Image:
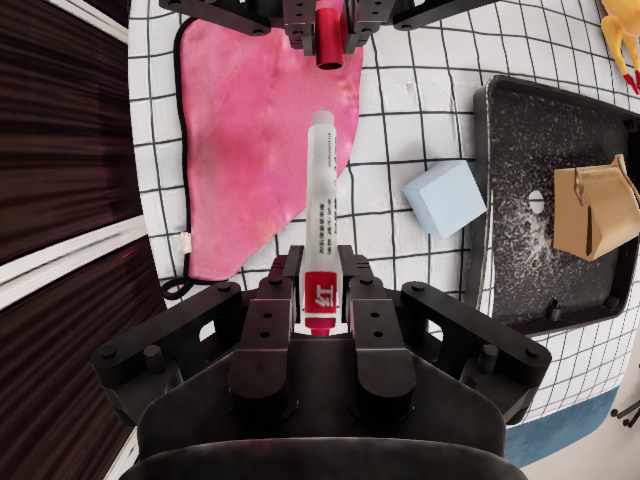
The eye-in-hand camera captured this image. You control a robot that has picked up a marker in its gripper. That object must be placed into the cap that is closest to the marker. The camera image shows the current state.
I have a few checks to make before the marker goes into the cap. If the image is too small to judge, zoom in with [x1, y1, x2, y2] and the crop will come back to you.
[250, 40, 390, 180]
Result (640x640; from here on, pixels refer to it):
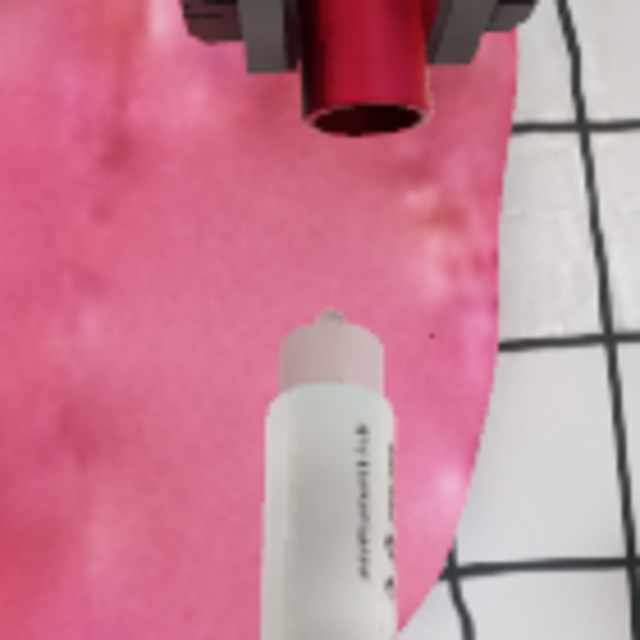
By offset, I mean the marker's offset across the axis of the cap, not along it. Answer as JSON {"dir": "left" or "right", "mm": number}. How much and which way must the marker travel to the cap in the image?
{"dir": "right", "mm": 6}
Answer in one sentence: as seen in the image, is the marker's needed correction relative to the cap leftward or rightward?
Its needed correction is rightward.
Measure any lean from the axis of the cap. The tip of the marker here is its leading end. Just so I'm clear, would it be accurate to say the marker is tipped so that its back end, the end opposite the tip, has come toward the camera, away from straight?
Yes
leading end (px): x=331, y=310
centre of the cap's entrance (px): x=367, y=120
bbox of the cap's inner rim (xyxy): [312, 104, 422, 135]
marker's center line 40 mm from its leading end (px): x=329, y=599
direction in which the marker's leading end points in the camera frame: [0.01, -0.98, 0.22]
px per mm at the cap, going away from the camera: 2.2
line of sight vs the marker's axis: 54.4°
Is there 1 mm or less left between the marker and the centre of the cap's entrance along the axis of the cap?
no
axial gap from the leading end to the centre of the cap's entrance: 25 mm
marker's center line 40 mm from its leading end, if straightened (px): x=352, y=627
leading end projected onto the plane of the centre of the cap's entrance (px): x=318, y=121
